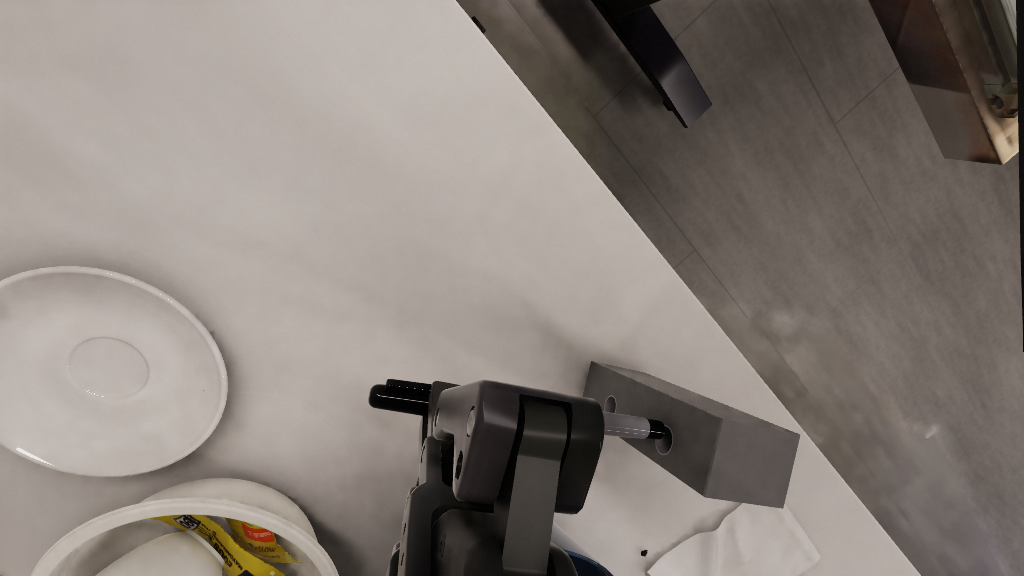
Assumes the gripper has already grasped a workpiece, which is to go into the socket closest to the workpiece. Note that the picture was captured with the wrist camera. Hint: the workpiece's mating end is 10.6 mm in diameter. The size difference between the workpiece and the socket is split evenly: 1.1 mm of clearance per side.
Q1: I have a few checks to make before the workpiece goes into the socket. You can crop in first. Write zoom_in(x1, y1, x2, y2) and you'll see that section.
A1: zoom_in(590, 360, 710, 480)
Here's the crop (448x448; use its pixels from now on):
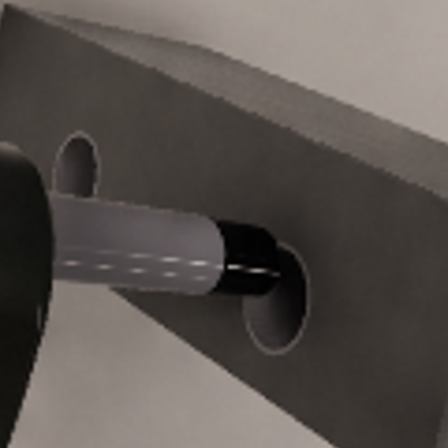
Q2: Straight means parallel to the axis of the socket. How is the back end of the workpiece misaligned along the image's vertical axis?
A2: Tilted down
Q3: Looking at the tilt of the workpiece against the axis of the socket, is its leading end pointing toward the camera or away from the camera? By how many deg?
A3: 3 deg away
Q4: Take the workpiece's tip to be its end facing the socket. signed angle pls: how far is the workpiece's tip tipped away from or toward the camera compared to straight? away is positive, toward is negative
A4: +3°
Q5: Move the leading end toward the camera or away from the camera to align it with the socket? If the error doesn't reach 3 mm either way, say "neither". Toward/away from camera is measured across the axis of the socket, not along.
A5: neither
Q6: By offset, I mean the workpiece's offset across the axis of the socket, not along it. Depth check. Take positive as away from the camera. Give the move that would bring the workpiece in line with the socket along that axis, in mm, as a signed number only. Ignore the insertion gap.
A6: -2
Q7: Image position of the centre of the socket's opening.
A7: [275, 298]
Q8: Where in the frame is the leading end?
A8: [261, 262]
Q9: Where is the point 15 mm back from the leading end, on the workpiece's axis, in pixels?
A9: [164, 250]
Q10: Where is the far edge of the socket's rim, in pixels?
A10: [246, 292]
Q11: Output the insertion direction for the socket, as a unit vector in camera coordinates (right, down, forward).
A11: [0.93, 0.24, 0.28]
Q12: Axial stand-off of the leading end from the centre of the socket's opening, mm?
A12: 1 mm
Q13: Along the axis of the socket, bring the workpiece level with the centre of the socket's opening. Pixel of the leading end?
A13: [270, 263]
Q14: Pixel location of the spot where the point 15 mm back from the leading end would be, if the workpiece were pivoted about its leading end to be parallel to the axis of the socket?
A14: [161, 243]
